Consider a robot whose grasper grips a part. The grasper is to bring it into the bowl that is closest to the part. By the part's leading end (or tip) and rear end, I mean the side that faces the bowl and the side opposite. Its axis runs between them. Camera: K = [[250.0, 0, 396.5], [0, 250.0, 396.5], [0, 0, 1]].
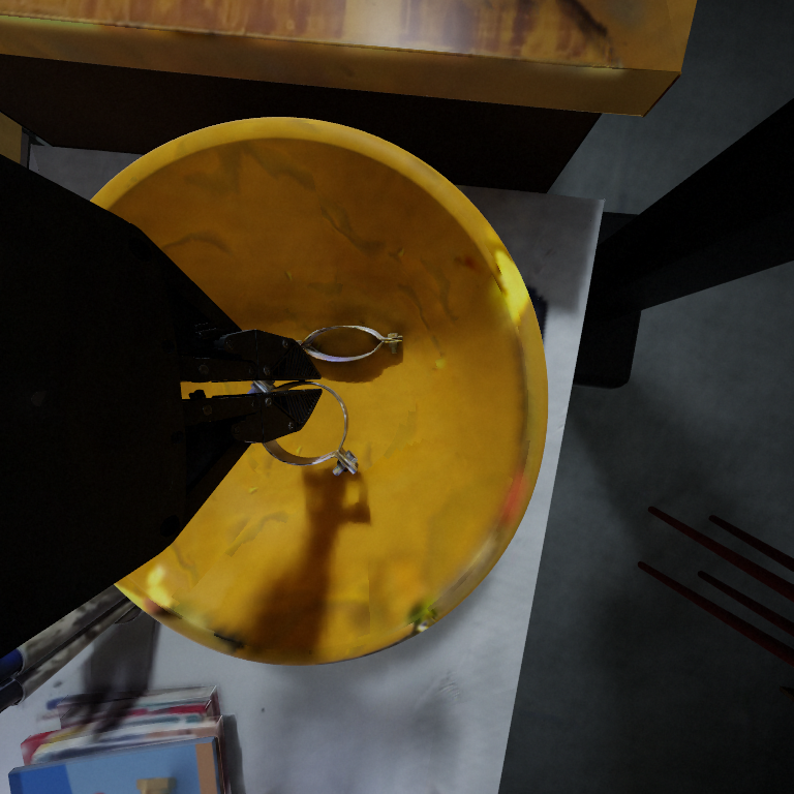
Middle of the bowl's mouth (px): x=287, y=403
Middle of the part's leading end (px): x=309, y=421
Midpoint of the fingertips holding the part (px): x=305, y=384
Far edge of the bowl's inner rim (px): x=107, y=448
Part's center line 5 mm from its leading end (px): x=308, y=421
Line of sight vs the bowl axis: 27.6°
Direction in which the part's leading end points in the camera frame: [-0.10, 0.01, 0.99]
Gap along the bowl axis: 5.3 mm
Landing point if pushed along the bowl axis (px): x=312, y=420
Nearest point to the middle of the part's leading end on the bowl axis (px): x=284, y=404

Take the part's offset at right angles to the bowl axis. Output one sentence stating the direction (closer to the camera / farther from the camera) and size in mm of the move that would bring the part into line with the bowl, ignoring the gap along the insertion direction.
Move it 17.1 mm farther from the camera.

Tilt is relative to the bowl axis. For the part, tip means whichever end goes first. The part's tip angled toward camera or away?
away

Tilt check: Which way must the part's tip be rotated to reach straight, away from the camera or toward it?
The tip must be rotated 10.1° toward the camera.
